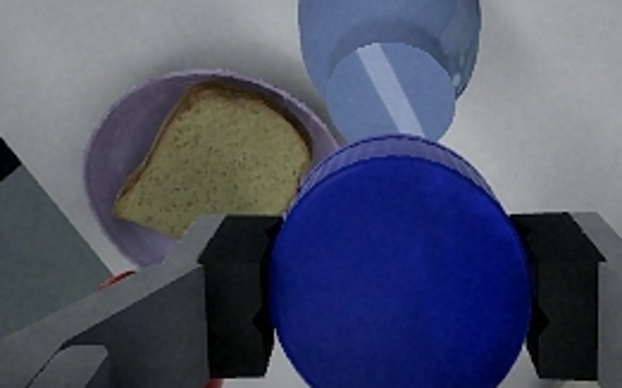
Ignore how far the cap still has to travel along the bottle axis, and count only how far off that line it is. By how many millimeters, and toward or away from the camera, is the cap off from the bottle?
5.9 mm away from the camera.

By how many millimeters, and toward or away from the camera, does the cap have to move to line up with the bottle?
5.9 mm toward the camera.

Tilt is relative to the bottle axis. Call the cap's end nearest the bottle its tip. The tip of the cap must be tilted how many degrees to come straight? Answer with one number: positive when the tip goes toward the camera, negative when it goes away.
+22.6°
